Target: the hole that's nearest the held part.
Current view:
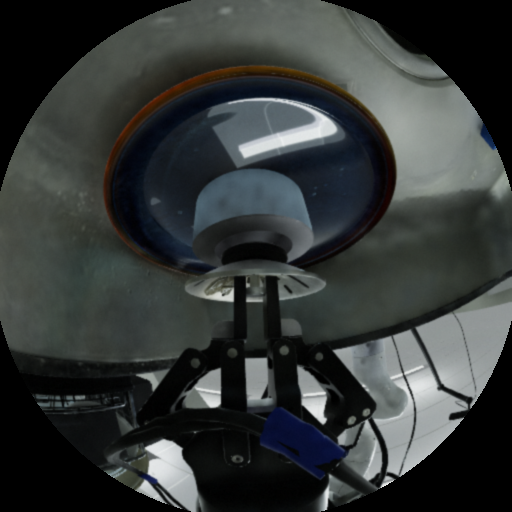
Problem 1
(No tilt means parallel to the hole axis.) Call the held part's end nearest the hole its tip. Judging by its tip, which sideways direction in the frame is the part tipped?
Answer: Right
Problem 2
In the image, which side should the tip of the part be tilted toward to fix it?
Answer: Left
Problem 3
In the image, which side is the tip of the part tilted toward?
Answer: Right
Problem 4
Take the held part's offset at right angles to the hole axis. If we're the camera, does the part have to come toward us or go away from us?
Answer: away from us
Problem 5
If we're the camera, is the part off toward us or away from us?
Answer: toward us
